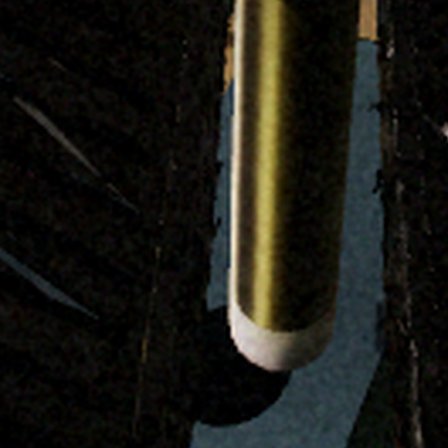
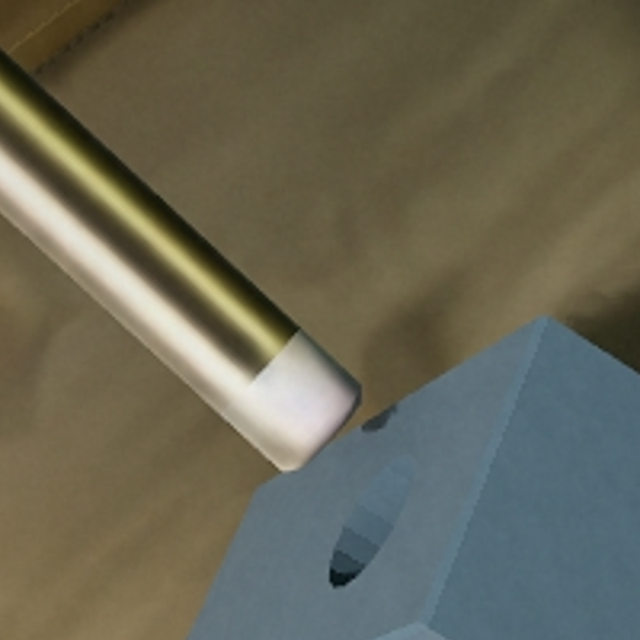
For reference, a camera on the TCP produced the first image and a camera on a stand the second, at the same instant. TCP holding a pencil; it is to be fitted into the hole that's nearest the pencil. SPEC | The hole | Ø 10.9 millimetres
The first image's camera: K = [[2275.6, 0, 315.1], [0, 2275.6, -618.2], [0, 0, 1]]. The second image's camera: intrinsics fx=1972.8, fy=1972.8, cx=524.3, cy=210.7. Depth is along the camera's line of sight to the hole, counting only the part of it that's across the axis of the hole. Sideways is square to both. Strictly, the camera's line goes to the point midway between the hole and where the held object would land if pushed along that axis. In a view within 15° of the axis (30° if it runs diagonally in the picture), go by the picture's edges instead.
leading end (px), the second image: [329, 434]
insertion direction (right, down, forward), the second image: [0.80, 0.53, 0.28]
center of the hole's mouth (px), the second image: [371, 520]
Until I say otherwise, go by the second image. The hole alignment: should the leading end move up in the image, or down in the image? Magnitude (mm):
down, 4 mm
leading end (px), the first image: [281, 325]
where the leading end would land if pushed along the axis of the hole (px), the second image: [384, 467]
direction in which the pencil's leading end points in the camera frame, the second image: [0.72, 0.69, 0.10]
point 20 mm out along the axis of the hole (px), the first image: [171, 226]
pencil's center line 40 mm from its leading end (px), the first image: [296, 37]
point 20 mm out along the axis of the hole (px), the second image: [132, 379]
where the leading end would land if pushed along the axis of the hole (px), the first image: [294, 357]
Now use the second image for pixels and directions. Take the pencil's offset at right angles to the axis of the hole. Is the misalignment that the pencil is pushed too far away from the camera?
Yes
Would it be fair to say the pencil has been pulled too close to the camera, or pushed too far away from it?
pushed
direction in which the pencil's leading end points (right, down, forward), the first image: [-0.04, 0.77, 0.64]
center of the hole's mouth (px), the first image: [230, 363]
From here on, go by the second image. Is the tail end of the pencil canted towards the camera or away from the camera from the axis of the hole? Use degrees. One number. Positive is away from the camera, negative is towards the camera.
8.5
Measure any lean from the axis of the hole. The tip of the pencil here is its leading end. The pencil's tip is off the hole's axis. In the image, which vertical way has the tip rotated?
Down
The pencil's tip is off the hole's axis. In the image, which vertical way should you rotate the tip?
Up
